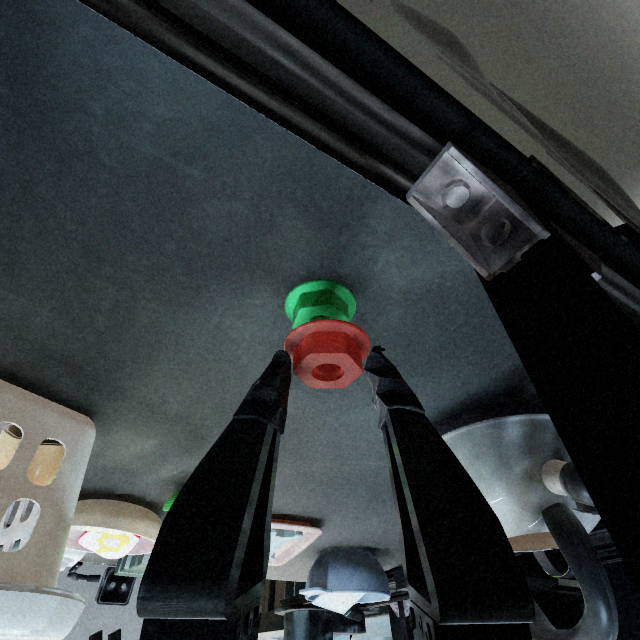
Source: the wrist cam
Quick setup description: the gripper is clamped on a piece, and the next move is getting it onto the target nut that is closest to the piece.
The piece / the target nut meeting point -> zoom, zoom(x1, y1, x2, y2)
zoom(230, 230, 410, 410)
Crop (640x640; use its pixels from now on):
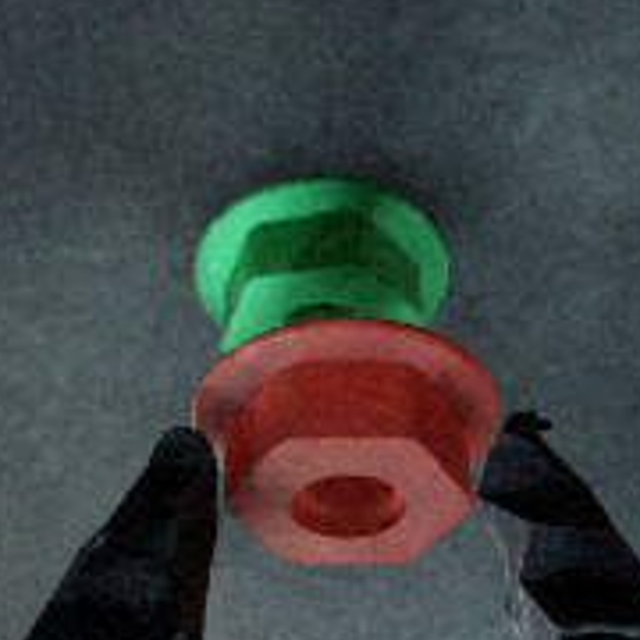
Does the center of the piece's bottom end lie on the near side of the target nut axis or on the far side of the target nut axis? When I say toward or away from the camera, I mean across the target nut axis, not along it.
near side
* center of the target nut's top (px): [322, 337]
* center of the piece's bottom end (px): [345, 411]
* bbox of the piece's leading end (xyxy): [193, 311, 498, 495]
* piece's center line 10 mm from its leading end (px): [347, 485]
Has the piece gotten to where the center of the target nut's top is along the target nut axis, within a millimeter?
no
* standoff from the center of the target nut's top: 20 mm
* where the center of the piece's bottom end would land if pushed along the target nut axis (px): [341, 288]
